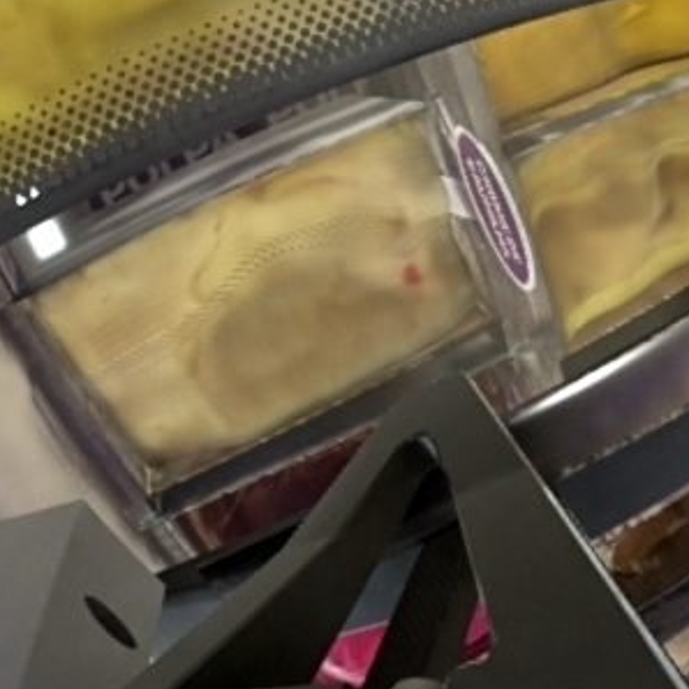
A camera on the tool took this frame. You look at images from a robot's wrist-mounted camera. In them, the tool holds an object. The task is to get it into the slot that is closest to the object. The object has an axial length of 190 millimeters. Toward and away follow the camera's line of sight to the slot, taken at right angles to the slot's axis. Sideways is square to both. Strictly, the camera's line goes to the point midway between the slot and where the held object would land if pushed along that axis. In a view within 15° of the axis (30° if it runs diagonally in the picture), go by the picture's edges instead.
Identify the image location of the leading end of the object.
x=226, y=590
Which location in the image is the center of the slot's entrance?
x=111, y=623
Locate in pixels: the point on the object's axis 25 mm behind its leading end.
x=325, y=549
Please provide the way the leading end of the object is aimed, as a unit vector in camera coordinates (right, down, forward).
[-0.84, 0.49, 0.21]
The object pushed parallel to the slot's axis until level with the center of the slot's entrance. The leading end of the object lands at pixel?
x=114, y=610
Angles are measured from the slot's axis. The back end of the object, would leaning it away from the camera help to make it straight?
Yes
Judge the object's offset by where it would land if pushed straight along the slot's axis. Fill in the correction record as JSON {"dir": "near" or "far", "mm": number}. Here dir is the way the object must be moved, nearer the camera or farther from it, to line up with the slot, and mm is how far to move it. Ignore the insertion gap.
{"dir": "near", "mm": 2.1}
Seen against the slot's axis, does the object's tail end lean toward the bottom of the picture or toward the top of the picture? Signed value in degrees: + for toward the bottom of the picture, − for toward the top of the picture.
-7.0
